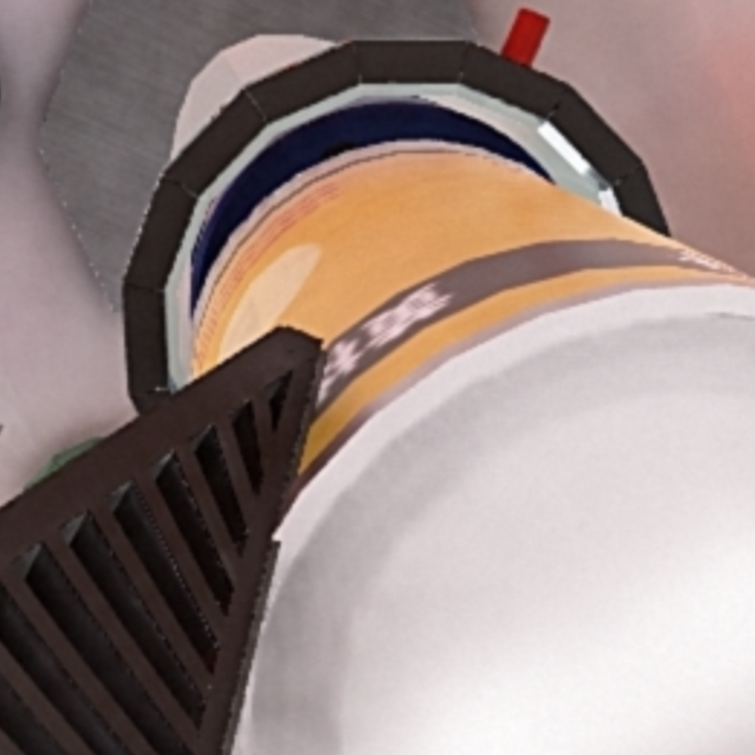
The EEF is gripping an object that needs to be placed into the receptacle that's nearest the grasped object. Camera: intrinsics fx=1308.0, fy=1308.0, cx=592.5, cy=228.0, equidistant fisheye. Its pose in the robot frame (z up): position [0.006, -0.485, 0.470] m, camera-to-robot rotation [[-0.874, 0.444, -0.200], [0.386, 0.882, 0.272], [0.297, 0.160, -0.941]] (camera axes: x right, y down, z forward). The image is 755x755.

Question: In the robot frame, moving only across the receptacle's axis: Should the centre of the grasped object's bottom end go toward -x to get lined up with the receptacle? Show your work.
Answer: Move to the right ≈ 0.2 mm, along [-0.91, 0.40, 0.00]
Move toward the bottom of the picture ≈ -4.7 mm, along [0.40, 0.91, 0.00]
x: 0.2 × -0.91 + -4.7 × 0.4 = -2.1 mm
Final answer: Yes
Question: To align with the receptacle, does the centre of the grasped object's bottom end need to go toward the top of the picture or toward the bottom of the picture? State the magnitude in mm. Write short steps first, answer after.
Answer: Leading end at [416, 368], receptacle at [412, 328]
Gap along the axis ≈ 3.5 mm
Pushed straight in, it lands at [412, 362]
Its miss has a component of 33.8 px toward the bottom of the picture
Scale that way ≈ 7.13 px/mm
Offset = 33.8 / 7.13 = 4.7 mm
Final answer: 4.7 mm up
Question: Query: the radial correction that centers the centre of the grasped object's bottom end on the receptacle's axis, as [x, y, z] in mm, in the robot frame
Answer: [-2.1, -4.2, 0.0]
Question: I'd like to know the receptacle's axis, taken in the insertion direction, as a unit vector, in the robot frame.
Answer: [0.00, 0.00, -1.00]
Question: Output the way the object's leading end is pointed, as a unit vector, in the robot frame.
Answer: [0.01, -0.01, -1.00]
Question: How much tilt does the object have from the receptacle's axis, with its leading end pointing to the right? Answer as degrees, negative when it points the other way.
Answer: -1
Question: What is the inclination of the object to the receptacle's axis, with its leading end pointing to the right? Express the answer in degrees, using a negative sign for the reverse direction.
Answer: -1
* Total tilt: 1°
